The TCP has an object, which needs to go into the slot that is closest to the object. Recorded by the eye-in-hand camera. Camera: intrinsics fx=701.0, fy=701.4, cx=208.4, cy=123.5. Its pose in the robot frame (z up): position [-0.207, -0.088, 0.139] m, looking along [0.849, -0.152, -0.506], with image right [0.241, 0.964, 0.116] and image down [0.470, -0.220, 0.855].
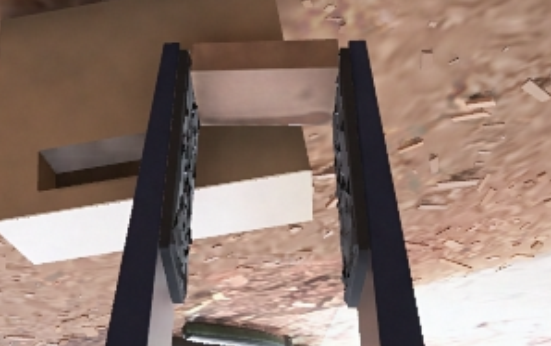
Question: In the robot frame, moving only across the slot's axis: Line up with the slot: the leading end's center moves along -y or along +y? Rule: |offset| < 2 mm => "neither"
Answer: -y
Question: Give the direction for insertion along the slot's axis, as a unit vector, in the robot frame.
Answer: [0.99, -0.11, 0.00]
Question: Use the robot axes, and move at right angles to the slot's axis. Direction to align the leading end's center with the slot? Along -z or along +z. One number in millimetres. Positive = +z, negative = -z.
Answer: 2
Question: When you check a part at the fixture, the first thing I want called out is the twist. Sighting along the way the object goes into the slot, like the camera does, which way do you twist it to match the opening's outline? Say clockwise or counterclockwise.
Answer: counterclockwise
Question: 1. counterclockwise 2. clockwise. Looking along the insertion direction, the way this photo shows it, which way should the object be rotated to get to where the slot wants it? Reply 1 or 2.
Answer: 1
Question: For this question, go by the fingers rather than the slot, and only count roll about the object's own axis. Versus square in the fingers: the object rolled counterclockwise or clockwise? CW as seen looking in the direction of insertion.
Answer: Clockwise
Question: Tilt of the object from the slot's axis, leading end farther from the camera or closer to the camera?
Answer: Closer
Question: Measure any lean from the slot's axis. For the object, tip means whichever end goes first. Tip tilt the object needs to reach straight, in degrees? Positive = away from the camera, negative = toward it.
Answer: +3°
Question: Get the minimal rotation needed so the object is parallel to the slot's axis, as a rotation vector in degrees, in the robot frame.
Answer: [0, 3, 0]
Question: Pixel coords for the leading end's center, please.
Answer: (265, 113)
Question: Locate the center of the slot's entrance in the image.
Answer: (108, 159)
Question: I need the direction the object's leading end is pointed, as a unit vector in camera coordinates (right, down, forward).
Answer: [0.15, 0.54, 0.83]
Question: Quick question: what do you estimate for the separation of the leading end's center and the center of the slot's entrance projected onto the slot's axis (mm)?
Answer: 6 mm
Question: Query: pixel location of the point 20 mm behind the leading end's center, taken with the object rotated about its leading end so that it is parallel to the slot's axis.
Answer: (259, 68)
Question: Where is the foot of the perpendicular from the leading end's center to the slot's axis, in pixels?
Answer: (102, 149)
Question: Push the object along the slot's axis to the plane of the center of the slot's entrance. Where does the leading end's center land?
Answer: (267, 124)
